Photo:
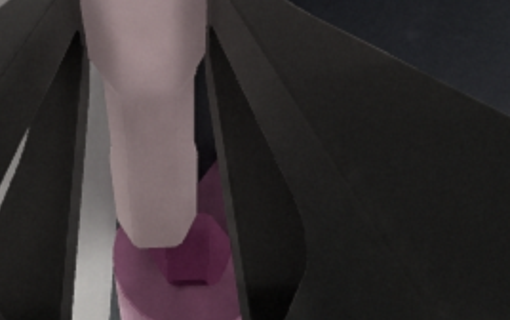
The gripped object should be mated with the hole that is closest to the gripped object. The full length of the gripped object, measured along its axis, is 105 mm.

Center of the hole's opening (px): [190, 247]
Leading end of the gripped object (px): [157, 217]
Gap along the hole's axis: 9.3 mm
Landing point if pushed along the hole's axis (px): [158, 238]
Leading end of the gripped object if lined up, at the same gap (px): [191, 226]
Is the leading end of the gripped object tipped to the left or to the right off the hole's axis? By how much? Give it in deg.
0 degrees
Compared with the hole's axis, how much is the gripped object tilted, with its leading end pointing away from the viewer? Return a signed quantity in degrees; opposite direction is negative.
-2
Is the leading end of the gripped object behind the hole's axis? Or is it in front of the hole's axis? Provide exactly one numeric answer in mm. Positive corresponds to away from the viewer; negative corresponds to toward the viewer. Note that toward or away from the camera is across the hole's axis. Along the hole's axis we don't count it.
+2.5
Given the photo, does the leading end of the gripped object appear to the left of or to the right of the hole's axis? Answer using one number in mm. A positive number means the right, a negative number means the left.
-8.2
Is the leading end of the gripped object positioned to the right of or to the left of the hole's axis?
Left
